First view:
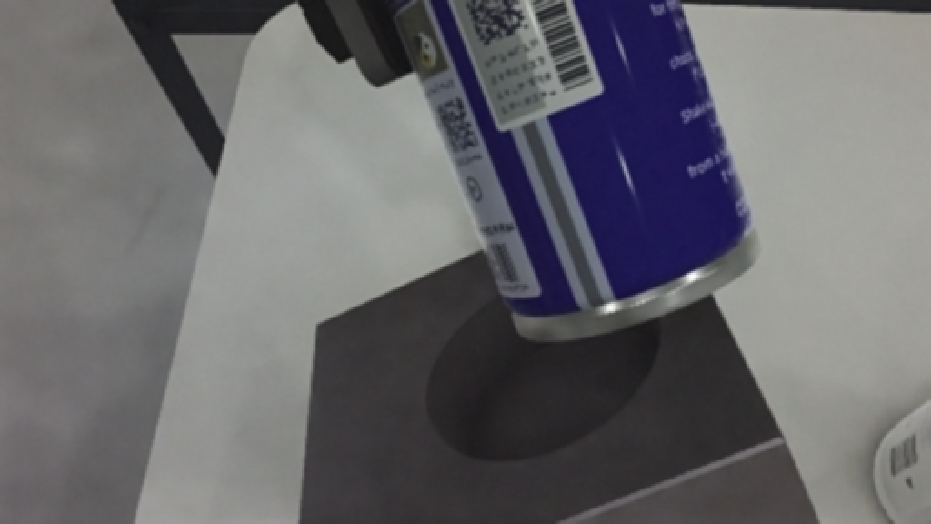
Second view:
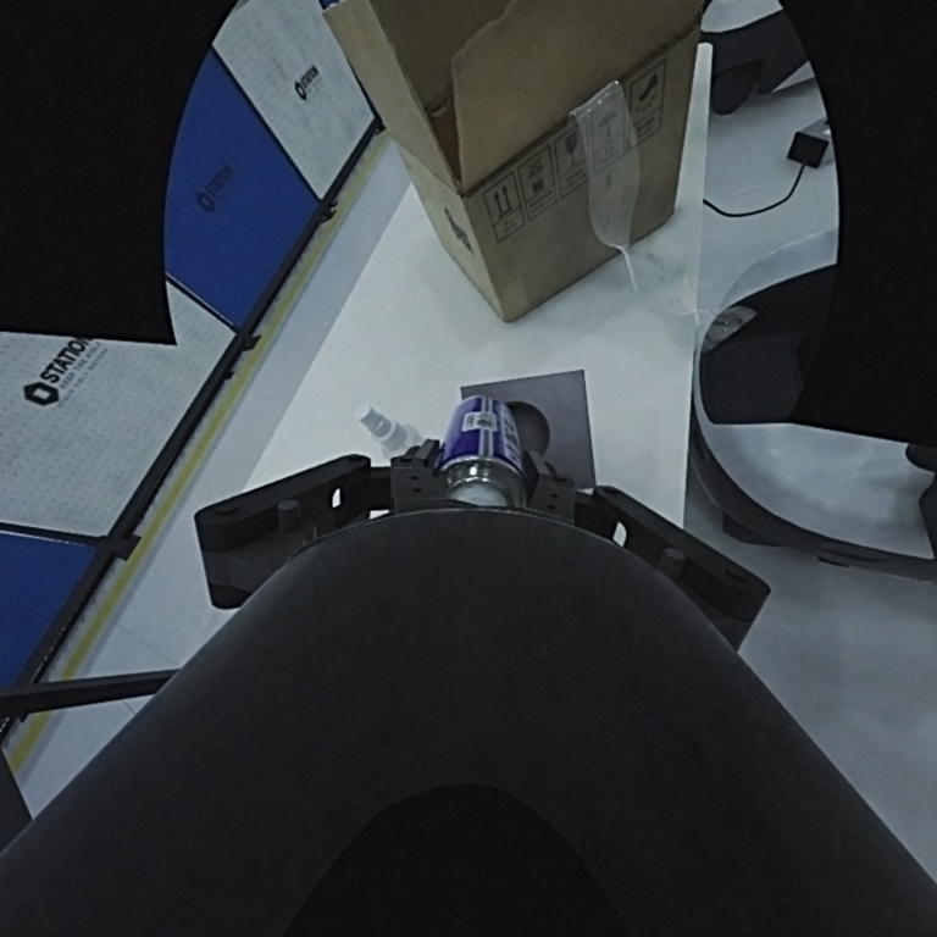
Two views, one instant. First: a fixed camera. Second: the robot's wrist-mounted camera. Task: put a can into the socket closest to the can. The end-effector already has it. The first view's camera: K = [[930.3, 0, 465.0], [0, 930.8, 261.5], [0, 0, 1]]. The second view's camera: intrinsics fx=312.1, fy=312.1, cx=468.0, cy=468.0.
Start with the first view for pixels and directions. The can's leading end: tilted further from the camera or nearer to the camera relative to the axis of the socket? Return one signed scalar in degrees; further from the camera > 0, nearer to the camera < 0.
-24
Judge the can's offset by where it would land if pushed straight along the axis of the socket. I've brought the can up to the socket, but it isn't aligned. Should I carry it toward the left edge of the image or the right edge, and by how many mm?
The left edge, 21.9 mm
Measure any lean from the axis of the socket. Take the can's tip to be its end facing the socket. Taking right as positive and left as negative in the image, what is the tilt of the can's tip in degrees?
-8°
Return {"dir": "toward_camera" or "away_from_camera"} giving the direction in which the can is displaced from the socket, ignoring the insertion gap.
{"dir": "toward_camera"}
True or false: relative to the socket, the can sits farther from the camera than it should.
False
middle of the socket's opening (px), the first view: x=538, y=356
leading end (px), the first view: x=636, y=288
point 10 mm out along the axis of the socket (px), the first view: x=517, y=321
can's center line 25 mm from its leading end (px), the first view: x=587, y=154
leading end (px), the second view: x=481, y=427
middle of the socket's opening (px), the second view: x=515, y=435
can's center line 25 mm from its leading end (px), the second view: x=480, y=442
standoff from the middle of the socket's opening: 13.0 mm
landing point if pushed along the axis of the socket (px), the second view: x=481, y=428
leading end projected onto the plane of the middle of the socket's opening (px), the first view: x=660, y=338
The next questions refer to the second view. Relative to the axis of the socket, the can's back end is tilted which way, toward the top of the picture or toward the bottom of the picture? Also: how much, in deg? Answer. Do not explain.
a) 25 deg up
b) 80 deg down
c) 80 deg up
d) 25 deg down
d
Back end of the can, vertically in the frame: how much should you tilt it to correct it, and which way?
25°, up
